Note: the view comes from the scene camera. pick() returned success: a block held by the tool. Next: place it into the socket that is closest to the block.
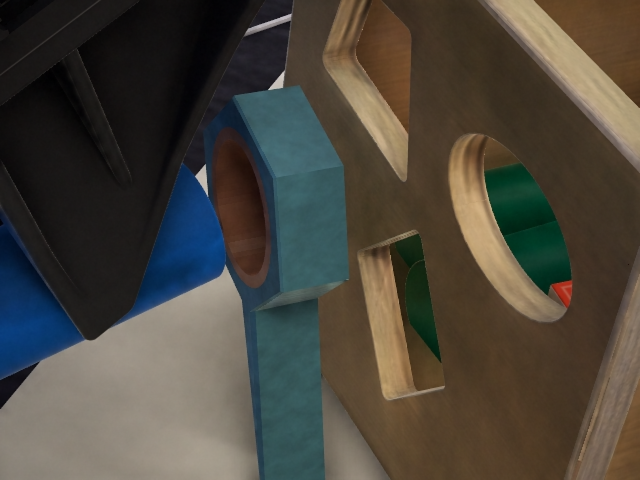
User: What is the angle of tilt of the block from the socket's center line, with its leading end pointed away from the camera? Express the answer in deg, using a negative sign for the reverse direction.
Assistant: 5
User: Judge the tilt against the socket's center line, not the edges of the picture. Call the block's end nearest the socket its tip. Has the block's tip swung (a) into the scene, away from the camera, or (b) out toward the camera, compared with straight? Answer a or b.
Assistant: a
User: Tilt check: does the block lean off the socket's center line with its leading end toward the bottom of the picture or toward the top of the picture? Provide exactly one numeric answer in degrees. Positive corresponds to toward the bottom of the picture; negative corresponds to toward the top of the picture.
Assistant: -13
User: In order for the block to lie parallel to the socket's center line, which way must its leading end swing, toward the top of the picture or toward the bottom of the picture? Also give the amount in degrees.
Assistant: Down, 13°
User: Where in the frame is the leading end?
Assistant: (191, 216)
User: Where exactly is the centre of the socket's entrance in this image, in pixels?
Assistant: (240, 207)
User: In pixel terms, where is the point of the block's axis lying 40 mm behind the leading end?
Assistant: (29, 288)
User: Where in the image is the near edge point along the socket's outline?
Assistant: (262, 203)
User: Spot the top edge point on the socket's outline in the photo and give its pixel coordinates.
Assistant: (227, 139)
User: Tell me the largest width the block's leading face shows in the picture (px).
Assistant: 133 px
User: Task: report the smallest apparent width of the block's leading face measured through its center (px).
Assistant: 48 px
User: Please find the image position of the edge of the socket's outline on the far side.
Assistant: (219, 211)
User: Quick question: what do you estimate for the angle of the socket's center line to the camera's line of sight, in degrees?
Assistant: 72°
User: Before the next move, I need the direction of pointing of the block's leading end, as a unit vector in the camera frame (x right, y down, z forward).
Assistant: [0.82, -0.39, 0.42]
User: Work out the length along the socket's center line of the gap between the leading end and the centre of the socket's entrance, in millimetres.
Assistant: 11.6 mm
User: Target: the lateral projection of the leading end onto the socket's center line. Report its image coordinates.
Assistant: (191, 216)
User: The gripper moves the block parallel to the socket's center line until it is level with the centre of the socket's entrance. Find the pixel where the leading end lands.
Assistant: (240, 207)
